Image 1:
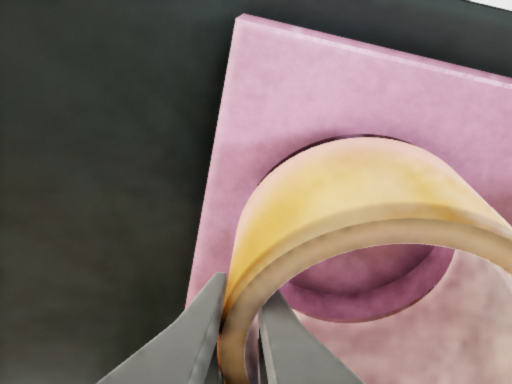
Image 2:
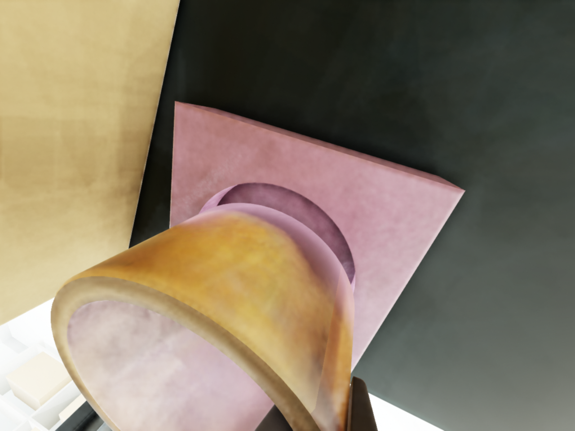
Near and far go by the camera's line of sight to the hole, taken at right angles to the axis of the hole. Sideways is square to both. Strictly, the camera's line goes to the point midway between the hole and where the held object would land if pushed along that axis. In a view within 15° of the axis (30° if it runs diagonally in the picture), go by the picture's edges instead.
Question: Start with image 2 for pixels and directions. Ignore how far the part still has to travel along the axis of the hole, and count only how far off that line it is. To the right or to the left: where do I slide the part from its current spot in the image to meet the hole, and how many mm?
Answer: To the left, 3.3 mm

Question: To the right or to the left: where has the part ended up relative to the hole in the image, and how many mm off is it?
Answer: To the right, 3.3 mm

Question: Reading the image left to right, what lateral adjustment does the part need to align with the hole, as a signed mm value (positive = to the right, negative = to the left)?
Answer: -3.3 mm

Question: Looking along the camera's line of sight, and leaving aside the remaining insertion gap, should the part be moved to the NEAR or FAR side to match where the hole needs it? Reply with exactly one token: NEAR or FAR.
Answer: NEAR

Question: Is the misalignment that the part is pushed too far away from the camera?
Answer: Yes

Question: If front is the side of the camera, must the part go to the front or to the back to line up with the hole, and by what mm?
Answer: To the front, 2.9 mm.
